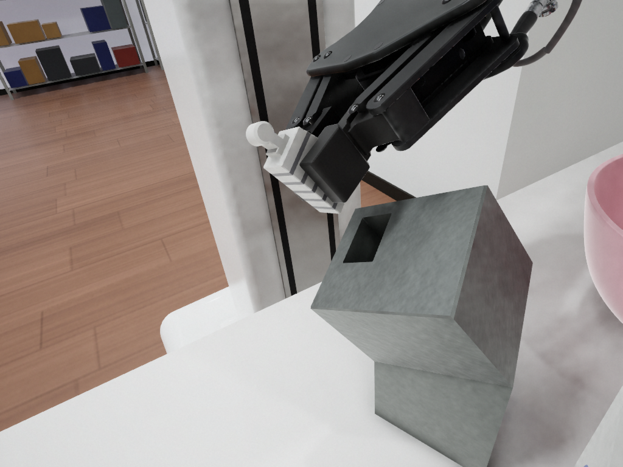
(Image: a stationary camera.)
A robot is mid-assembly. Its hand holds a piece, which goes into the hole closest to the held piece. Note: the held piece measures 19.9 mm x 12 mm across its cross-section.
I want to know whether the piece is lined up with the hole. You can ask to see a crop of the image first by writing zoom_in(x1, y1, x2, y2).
zoom_in(210, 40, 510, 340)
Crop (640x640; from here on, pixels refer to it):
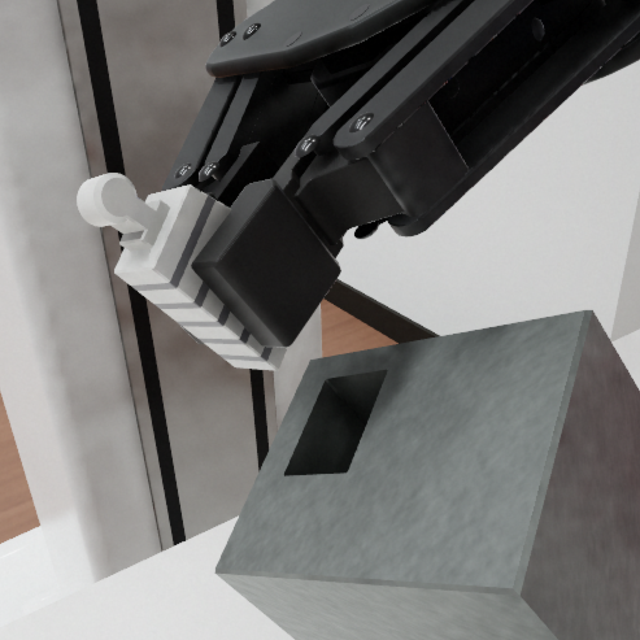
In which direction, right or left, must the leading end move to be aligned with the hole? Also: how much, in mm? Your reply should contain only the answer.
Left, 4.7 mm
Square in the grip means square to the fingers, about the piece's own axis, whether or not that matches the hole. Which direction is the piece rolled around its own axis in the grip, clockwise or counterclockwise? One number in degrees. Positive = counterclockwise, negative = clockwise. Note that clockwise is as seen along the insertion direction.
-1
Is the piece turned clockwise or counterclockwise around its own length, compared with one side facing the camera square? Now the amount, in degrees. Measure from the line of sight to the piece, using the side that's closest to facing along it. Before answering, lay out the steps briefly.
Across its leading end, its midline runs from [256, 369] to [299, 264]
Square to the camera, that would run from [245, 365] to [312, 266]
So it's rolled about 21° counterclockwise
=> Counterclockwise, 21°
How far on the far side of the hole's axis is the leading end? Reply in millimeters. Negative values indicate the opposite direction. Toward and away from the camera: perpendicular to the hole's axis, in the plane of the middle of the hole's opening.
5.6
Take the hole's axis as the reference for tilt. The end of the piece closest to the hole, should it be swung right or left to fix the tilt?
It should be swung left.
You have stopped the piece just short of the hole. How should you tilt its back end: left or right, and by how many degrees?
Right, 12°
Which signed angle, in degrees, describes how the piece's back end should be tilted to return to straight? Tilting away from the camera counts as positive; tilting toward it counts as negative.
+7°
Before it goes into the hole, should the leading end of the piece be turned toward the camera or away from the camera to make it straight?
toward
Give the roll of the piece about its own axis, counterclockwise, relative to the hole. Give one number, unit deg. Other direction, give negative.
-13
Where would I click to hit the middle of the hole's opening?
[335, 422]
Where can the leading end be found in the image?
[278, 316]
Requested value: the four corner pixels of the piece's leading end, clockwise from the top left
[277, 266], [323, 262], [279, 371], [235, 368]
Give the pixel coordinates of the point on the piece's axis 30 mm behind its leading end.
[139, 222]
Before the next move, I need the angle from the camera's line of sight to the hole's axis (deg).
54°
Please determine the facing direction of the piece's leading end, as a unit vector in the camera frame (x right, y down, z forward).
[0.73, 0.40, 0.55]
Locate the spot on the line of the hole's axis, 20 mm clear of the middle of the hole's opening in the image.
[269, 348]
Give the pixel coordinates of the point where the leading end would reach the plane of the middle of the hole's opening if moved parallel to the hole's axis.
[343, 391]
